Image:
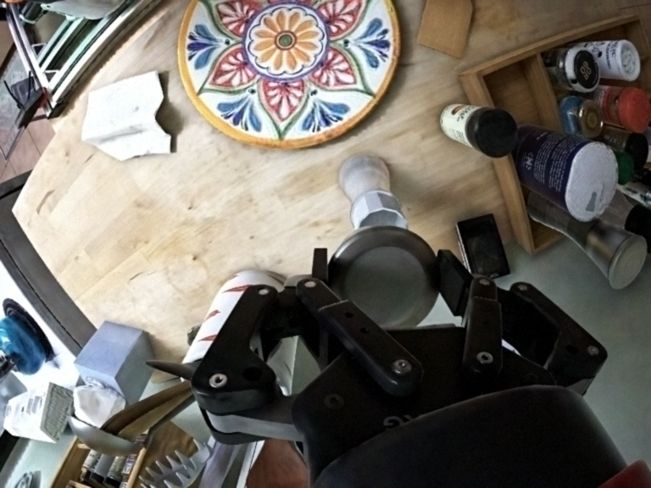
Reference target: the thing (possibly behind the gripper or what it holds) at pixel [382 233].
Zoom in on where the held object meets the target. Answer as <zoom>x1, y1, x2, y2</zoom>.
<zoom>250, 150, 470, 370</zoom>
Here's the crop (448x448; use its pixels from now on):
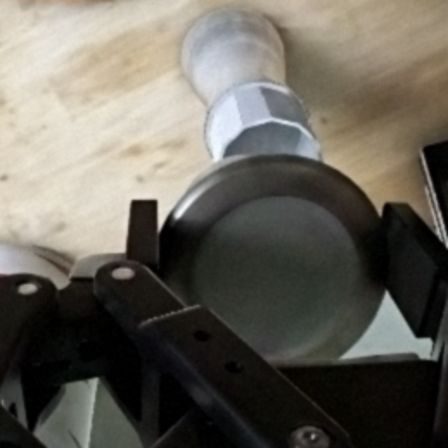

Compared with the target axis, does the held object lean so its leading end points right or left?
left

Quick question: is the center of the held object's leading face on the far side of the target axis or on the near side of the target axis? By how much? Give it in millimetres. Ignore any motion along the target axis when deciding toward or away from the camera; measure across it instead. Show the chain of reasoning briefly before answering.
Leading end at (245, 220), target at (270, 169)
Gap along the axis ≈ 22.7 mm
Pushed straight on, it lands at (239, 191)
Its miss has a component of 13.5 px to the far side
Scale that way ≈ 2.3 px/mm
Offset = 13.5 / 2.3 = 5.9 mm
So: 5.9 mm to the far side

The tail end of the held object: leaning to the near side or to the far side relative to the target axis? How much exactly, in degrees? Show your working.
Leading end at (245, 220)
50 mm back along its center line: (268, 264)
If it were straight, that would be at (261, 305)
The difference has a component of 34.8 px to the near side
At about 2.8 px/mm, that's 34.8 / 2.8 = 12.4 mm
Its tail end leans asin(12.4 / 50) = 14° that way, so its leading end points to the far side
So: 14° to the near side
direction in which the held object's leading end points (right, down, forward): [0.01, -0.20, 0.98]
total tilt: 15°
